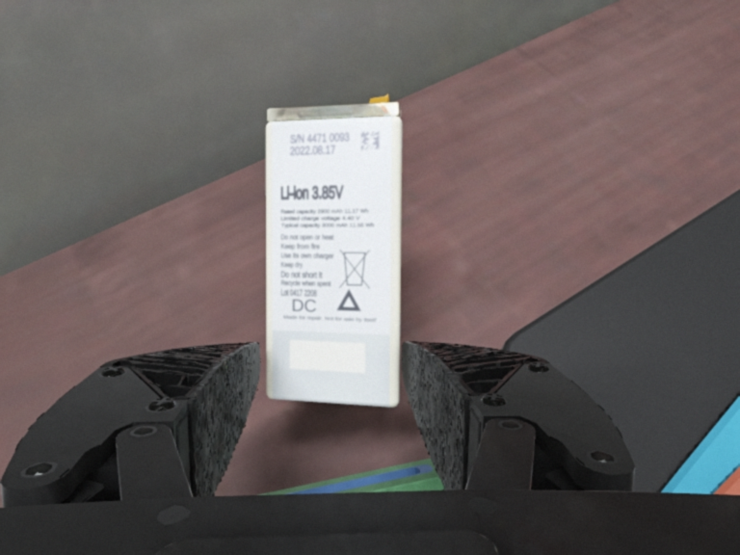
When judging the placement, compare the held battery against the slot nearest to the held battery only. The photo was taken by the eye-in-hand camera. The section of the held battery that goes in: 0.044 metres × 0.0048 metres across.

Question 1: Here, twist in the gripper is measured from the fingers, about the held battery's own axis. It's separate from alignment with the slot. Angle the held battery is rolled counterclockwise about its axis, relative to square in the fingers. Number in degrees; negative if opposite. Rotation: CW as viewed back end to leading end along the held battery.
-16

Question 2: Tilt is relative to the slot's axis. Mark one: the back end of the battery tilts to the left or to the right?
right

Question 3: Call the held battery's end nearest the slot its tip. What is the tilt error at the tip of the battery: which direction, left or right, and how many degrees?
Left, 10°

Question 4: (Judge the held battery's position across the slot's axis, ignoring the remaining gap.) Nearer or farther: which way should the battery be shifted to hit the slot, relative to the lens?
Farther

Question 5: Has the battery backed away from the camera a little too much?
No

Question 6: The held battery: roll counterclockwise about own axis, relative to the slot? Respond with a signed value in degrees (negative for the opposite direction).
-17

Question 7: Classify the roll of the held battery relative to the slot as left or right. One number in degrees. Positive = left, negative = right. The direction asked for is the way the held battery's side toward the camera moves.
17

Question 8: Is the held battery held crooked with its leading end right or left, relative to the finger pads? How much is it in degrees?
0 degrees

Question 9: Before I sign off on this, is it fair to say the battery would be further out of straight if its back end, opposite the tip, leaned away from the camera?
No
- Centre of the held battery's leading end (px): (331, 402)
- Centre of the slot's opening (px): (345, 485)
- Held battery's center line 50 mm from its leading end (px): (332, 247)
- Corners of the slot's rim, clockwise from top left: (270, 497), (417, 466), (422, 473), (266, 506)
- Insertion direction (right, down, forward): [0.19, 0.97, -0.14]
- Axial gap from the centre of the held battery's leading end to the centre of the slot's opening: 27.1 mm
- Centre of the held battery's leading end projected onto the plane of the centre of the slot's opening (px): (346, 489)
